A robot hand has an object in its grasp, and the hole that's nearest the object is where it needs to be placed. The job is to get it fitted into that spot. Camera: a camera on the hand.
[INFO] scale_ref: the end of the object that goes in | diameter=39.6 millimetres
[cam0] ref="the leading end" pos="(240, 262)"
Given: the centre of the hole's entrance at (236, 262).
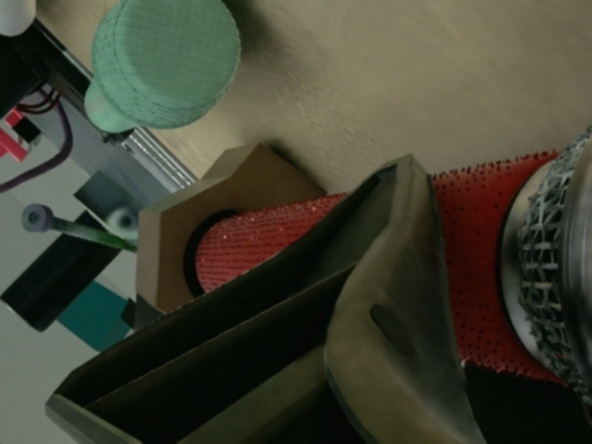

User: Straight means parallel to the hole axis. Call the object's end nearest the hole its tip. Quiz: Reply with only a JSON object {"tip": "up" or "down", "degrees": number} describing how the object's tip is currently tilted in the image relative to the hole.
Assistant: {"tip": "down", "degrees": 5}
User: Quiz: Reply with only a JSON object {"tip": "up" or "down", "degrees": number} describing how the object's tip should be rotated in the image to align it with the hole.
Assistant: {"tip": "up", "degrees": 5}
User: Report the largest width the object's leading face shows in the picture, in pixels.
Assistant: 92
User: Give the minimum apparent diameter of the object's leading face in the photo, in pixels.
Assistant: 87
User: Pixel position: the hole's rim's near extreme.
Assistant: (185, 246)
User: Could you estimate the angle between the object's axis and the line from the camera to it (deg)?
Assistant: 18
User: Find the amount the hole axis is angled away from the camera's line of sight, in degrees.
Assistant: 18
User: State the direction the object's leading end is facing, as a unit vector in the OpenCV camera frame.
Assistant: [-0.38, 0.05, 0.92]
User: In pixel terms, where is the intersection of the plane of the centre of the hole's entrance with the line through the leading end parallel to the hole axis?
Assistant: (238, 261)
